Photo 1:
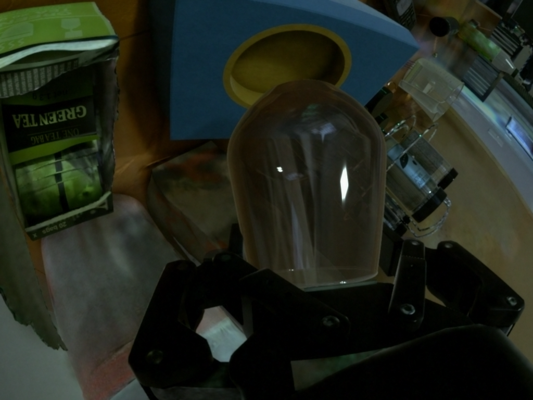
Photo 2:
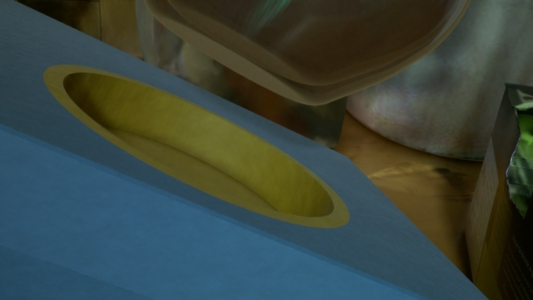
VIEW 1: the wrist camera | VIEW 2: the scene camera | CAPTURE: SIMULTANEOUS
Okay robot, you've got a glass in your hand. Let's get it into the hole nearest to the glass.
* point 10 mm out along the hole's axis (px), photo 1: (292, 86)
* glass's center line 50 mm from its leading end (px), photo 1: (308, 175)
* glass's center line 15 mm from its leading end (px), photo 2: (259, 11)
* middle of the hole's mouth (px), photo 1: (289, 75)
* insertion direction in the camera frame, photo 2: [-0.45, 0.87, 0.19]
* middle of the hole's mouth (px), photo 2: (205, 139)
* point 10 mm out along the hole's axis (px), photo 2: (221, 106)
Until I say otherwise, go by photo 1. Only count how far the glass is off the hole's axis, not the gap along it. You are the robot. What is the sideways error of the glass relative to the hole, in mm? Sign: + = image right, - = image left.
+3 mm
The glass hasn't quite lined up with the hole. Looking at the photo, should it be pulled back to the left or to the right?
It should be pulled back to the left.
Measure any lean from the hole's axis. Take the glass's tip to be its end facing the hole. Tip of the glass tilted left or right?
Right
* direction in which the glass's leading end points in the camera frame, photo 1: [-0.04, -0.99, 0.15]
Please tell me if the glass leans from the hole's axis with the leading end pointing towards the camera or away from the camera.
towards
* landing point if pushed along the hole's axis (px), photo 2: (195, 135)
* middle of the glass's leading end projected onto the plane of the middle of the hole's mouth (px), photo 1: (293, 75)
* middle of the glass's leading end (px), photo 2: (231, 61)
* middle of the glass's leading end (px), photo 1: (301, 100)
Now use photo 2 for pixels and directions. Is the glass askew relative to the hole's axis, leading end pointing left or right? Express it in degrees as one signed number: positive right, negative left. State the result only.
-3
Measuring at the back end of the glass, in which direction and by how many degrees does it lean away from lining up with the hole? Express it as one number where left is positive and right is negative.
-3°
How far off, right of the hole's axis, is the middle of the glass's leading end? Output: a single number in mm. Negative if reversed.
-3
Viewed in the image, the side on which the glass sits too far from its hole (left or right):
Left
